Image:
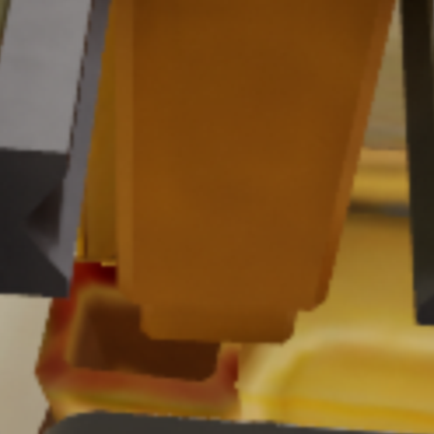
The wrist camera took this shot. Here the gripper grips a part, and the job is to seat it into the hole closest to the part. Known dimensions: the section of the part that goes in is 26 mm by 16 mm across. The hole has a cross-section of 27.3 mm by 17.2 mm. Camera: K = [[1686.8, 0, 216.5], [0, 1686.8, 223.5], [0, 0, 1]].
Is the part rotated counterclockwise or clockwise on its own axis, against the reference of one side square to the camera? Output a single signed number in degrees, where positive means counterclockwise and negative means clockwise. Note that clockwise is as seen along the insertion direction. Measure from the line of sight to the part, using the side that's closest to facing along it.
+3.9

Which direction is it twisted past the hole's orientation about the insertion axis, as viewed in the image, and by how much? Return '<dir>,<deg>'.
counterclockwise,7.7

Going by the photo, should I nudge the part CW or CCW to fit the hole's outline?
Nudge it 7.7° CW.

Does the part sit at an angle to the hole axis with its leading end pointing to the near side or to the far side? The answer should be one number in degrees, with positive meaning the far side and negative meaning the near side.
+2.4

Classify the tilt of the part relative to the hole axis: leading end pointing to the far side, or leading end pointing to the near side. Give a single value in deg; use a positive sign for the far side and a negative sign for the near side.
+2.4

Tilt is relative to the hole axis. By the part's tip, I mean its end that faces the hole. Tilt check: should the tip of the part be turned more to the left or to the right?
right

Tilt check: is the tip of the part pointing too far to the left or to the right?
left

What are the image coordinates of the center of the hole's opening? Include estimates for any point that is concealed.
[145, 330]

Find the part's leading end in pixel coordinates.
[217, 299]

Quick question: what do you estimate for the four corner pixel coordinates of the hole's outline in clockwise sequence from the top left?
[80, 279], [229, 295], [214, 384], [60, 366]

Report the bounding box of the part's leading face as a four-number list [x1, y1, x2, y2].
[140, 255, 292, 345]

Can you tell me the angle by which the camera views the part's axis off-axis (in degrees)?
26.5

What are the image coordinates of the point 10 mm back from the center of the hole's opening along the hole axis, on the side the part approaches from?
[138, 305]

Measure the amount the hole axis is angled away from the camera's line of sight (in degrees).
27.0

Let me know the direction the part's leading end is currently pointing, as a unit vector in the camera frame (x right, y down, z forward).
[-0.05, 0.48, 0.87]

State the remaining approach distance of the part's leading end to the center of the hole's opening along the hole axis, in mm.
5 mm

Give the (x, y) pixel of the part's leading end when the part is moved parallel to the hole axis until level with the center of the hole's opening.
[220, 312]

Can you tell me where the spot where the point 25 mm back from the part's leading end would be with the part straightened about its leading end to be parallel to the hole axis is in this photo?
[203, 229]

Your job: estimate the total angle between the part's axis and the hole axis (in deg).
7.9
